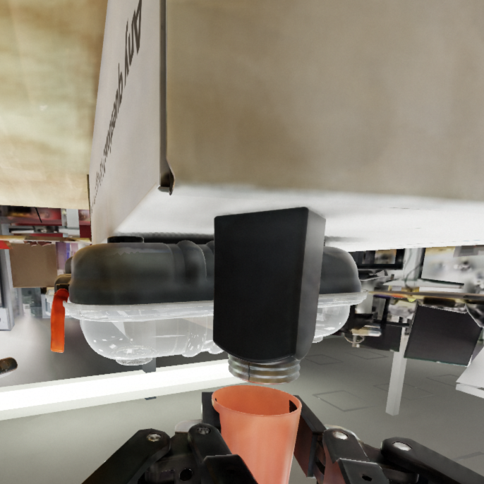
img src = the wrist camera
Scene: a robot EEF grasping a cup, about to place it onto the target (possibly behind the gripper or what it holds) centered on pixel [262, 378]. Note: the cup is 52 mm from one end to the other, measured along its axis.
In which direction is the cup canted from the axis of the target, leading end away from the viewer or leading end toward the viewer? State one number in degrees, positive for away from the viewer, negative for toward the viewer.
+4
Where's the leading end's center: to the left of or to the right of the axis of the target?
left
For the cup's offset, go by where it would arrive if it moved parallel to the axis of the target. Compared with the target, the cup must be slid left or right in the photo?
Right
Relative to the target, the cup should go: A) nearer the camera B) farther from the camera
A
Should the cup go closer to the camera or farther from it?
Closer
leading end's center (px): (255, 397)
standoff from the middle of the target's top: 10.7 mm
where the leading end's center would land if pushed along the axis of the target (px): (256, 375)
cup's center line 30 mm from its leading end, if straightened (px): (252, 455)
